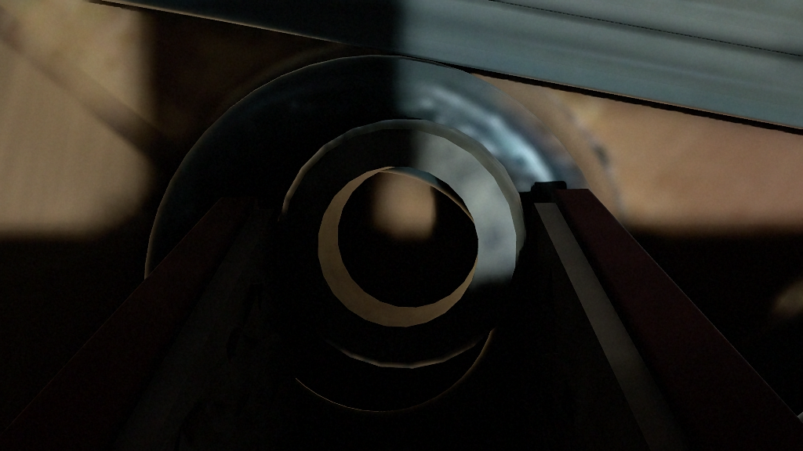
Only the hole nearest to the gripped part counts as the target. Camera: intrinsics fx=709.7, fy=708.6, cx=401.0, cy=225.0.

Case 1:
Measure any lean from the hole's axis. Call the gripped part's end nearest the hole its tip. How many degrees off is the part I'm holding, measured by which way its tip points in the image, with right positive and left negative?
2°
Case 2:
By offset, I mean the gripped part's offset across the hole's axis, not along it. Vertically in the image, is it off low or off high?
High
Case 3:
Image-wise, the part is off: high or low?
High
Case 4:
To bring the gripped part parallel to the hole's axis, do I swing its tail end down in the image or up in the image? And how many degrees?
Up, 2°
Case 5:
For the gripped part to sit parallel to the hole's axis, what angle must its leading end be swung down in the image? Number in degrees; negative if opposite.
+2
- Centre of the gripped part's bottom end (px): (407, 237)
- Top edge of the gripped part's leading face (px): (407, 118)
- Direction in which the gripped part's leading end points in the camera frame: [0.12, -0.09, 0.99]
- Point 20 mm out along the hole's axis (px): (336, 339)
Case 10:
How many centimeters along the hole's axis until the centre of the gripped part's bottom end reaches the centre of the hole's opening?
Hard to tell when looking along the axis: probably 0.00 to 1.00 cm. A look from the side would settle it.
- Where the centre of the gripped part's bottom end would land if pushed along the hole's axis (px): (410, 234)
